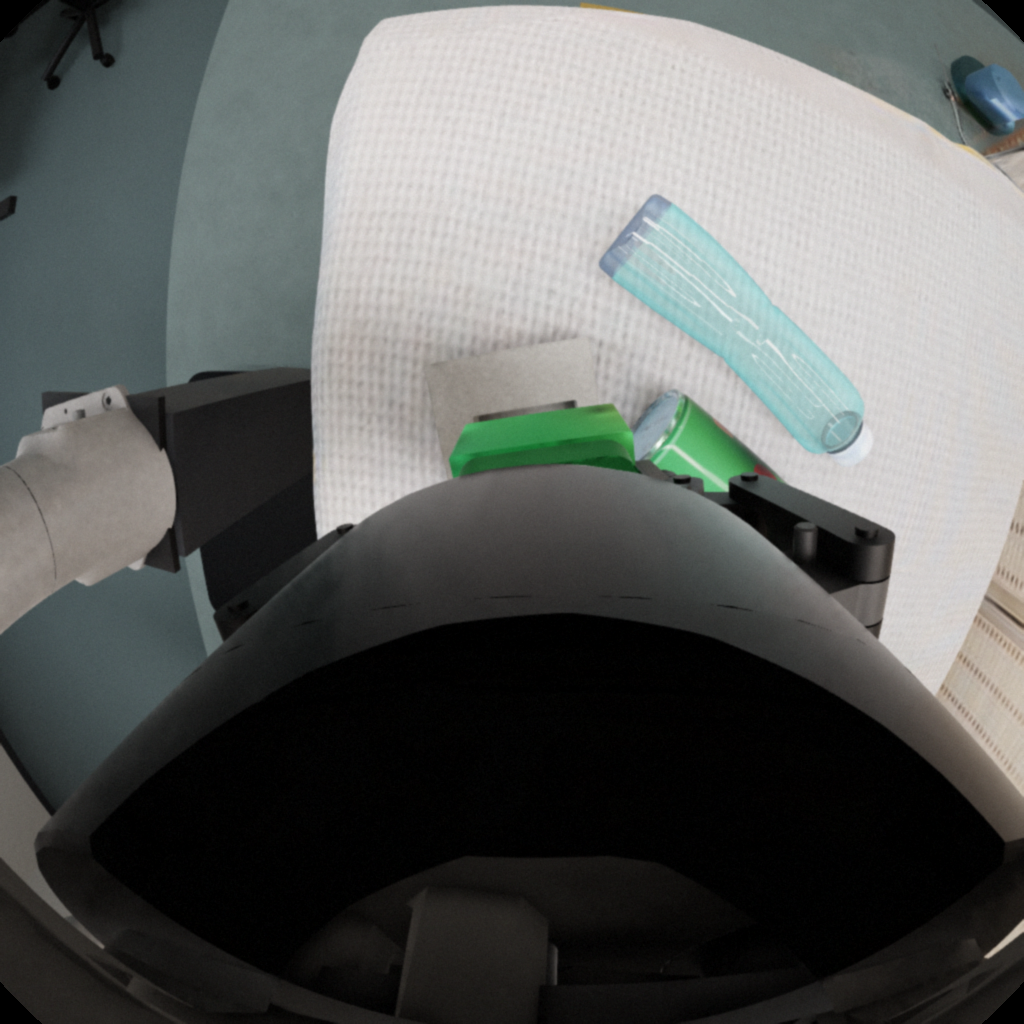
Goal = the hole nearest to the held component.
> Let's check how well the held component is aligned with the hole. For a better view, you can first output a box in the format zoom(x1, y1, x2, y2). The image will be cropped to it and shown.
zoom(350, 250, 690, 590)
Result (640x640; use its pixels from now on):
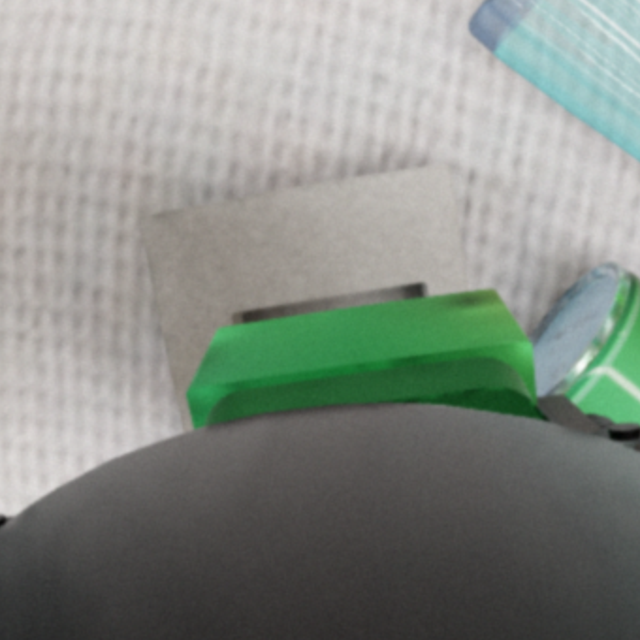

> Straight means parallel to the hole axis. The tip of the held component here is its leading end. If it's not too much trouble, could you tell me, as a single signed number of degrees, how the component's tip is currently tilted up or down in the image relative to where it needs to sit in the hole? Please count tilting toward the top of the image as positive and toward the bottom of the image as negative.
+6°

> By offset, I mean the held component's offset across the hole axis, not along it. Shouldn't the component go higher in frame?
No

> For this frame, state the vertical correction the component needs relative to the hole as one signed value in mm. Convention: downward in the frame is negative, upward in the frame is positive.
-11 mm

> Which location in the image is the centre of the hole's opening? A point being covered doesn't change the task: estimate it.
(344, 392)

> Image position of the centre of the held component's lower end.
(374, 437)

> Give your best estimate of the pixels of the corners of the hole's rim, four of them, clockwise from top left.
(230, 313), (426, 281), (452, 468), (266, 496)

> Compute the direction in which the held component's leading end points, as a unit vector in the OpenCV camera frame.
[0.04, -0.44, 0.90]

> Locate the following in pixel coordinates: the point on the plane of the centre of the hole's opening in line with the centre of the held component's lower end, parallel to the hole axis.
(367, 360)
